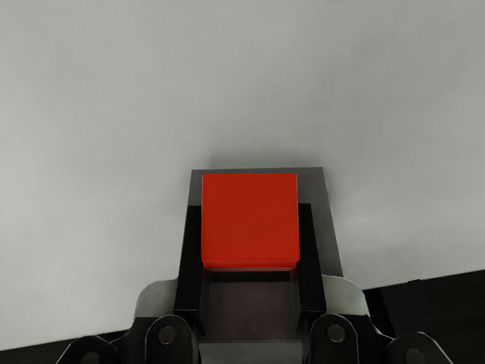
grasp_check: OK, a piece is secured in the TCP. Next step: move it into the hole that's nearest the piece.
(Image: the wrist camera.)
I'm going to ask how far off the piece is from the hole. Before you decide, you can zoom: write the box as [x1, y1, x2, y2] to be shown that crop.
[150, 110, 360, 320]
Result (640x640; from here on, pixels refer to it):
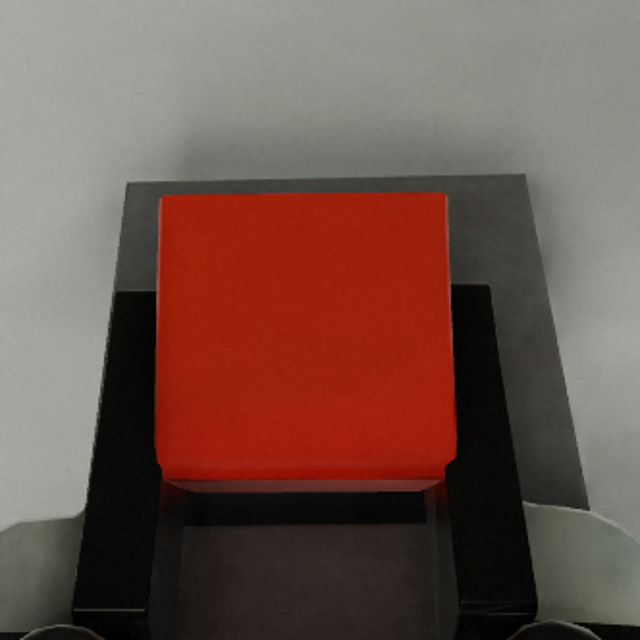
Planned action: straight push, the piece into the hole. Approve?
No. Swing the piece's back end 25 deg further from the camera, pivoting on its leading end. Then slide it straight in.
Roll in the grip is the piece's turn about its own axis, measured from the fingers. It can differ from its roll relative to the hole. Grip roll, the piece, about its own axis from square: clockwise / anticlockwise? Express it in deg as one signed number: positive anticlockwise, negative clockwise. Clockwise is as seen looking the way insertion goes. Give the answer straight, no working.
0
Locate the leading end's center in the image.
[305, 372]
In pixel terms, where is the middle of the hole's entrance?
[303, 398]
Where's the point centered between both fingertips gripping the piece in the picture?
[303, 334]
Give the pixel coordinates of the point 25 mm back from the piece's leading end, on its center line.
[305, 338]
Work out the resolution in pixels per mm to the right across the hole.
7.7
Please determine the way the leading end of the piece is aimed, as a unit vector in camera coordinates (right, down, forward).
[0.02, 0.27, 0.96]
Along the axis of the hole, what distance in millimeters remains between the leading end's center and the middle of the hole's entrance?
7.2 mm
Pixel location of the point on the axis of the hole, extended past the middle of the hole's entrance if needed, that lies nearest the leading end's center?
[302, 368]
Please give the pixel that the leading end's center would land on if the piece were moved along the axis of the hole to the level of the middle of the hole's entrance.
[306, 403]
